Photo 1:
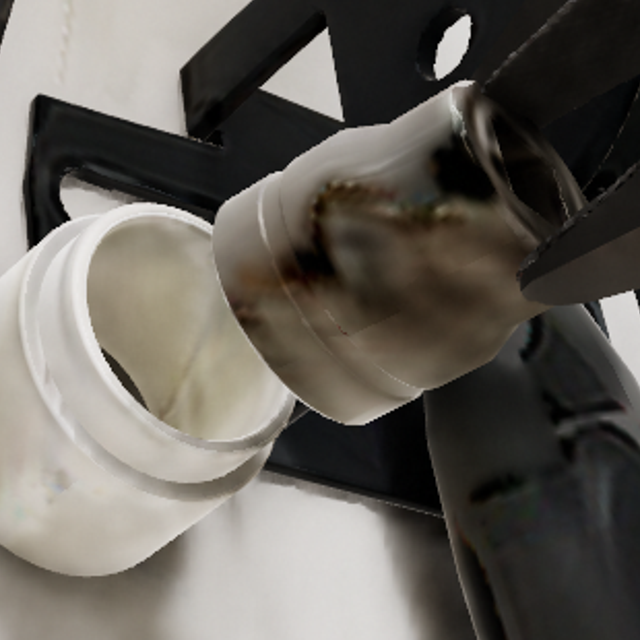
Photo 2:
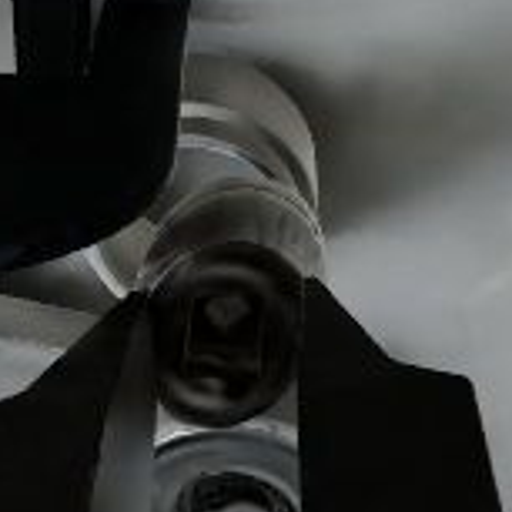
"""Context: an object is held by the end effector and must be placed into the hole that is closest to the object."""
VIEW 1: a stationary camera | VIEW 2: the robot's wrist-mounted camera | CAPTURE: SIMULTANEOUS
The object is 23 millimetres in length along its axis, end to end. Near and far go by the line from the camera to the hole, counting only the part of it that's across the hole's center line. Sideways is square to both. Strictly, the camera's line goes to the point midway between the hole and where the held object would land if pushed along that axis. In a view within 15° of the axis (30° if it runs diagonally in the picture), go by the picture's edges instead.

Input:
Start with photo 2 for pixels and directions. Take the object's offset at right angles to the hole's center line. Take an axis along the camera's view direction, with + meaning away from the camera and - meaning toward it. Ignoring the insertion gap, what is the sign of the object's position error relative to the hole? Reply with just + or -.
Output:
-
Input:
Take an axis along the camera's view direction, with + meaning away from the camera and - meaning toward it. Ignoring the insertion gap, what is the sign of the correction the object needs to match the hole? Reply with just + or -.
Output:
+
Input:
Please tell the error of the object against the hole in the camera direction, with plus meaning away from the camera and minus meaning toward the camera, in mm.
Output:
-2 mm
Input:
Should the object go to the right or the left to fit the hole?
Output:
It should go to the left.
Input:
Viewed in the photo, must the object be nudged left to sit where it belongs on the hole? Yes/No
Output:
Yes
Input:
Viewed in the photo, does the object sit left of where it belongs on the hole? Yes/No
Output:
No
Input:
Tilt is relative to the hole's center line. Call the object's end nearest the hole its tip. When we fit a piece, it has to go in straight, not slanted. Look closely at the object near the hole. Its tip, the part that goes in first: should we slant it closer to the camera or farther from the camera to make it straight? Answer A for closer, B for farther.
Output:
A
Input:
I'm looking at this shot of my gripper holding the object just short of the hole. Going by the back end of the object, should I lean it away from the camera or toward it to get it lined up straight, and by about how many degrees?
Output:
Away from the camera, 11°
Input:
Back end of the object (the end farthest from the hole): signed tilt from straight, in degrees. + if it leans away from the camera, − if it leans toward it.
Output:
-11°
